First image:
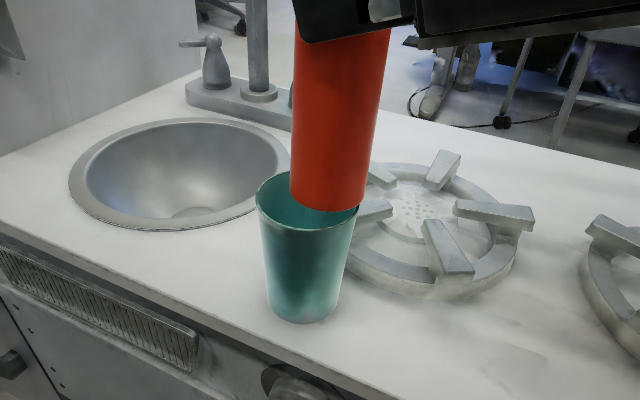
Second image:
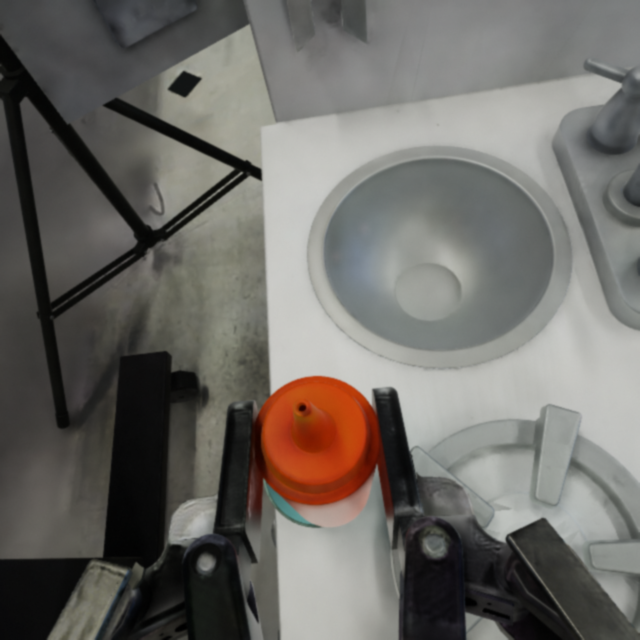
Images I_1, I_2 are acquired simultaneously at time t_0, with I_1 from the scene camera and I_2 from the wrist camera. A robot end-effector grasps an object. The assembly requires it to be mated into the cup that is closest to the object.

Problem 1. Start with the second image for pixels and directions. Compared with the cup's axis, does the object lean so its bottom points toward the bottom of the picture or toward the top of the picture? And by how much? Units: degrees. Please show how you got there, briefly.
Bottom at (329, 483)
50 mm back along its center line: (322, 460)
If it were straight, that would be at (312, 464)
The difference has a component of 3.5 px toward the top of the picture
At about 3.11 px/mm, that's 3.5 / 3.11 = 1.1 mm
Its top leans asin(1.1 / 50) = 1° that way, so its bottom points toward the bottom of the picture
Answer: 1 deg down
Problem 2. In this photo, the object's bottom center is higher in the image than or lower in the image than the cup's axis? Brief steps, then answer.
Bottom at (329, 483), cup at (316, 468)
Gap along the axis ≈ 2.0 mm
Pushed straight in, it lands at (329, 484)
Its miss has a component of 16.3 px toward the bottom of the picture
Scale that way ≈ 2.45 px/mm
Offset = 16.3 / 2.45 = 6.7 mm
Answer: Lower
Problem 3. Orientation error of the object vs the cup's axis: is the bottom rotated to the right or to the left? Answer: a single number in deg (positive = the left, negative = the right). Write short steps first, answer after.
Bottom at (329, 483)
50 mm back along its center line: (322, 460)
If it were straight, that would be at (312, 464)
The difference has a component of 9.8 px to the right
At about 3.01 px/mm, that's 9.8 / 3.01 = 3.3 mm
Its top leans asin(3.3 / 50) = 4° that way, so its bottom points to the left
Answer: 4
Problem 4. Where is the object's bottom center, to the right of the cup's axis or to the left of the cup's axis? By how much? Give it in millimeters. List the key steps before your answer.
Bottom at (329, 483), cup at (316, 468)
Gap along the axis ≈ 2.0 mm
Pushed straight in, it lands at (329, 484)
Its miss has a component of 12.9 px to the right
Scale that way ≈ 2.35 px/mm
Offset = 12.9 / 2.35 = 5.5 mm
Answer: 5.5 mm right
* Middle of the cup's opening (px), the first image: (307, 196)
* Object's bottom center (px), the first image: (326, 191)
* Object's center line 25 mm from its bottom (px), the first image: (331, 141)
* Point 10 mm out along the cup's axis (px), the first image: (309, 178)
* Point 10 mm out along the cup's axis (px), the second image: (313, 464)
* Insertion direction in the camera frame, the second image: [0.12, 0.41, 0.90]
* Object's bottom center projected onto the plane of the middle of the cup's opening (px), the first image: (326, 195)
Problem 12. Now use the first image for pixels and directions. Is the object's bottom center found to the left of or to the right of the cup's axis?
Right
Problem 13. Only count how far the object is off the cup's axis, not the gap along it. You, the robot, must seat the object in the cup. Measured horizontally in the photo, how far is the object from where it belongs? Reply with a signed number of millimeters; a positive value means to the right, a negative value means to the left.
+8.4 mm
